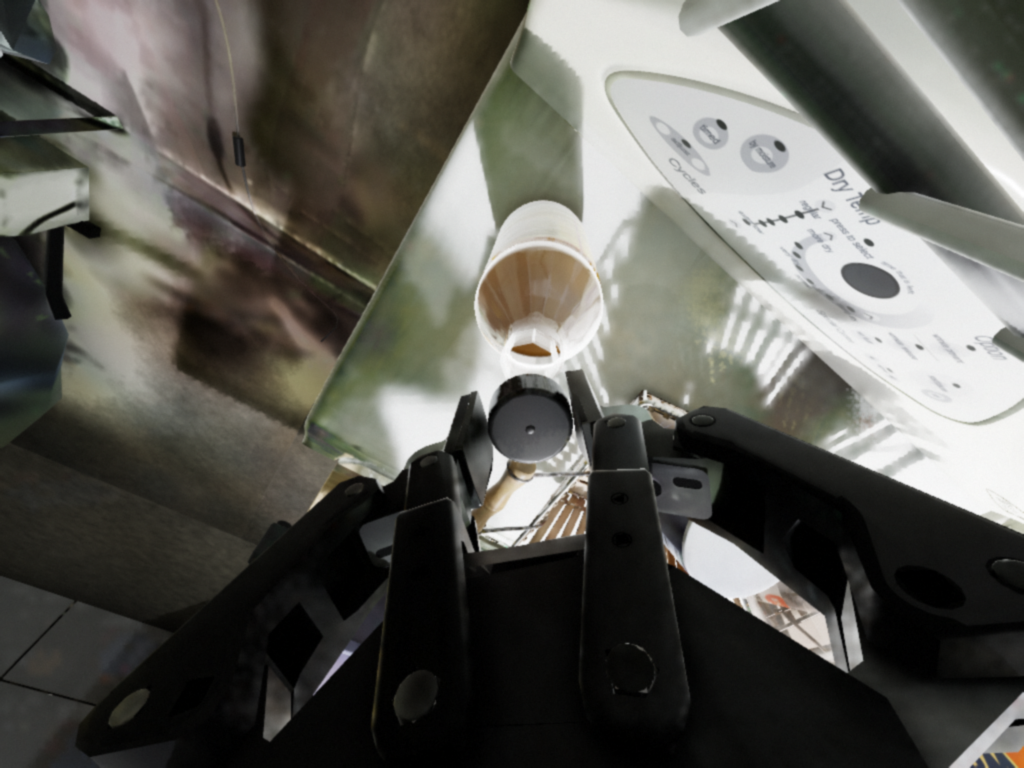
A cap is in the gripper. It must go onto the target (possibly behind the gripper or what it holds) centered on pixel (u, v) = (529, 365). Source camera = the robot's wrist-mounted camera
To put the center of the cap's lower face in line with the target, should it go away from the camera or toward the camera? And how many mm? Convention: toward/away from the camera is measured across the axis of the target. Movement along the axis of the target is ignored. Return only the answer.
2.4 mm toward
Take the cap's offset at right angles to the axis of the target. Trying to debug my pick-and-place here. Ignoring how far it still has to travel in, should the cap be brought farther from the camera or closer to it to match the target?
Closer
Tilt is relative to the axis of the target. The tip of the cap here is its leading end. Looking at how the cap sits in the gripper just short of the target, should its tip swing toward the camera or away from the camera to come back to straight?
Its tip should swing 11° toward the camera.
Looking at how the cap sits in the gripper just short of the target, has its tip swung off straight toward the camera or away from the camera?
Its tip has swung 11° away from the camera.
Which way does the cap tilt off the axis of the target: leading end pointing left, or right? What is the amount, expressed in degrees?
3 degrees left
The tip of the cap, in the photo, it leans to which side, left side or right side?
left
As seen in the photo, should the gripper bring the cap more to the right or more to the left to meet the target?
It should bring it more to the left.
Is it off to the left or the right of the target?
right
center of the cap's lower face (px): (529,411)
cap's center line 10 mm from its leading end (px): (529,424)
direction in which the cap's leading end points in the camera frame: [0.03, -0.42, 0.91]
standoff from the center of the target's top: 26.7 mm
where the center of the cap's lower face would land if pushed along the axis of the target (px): (532,370)
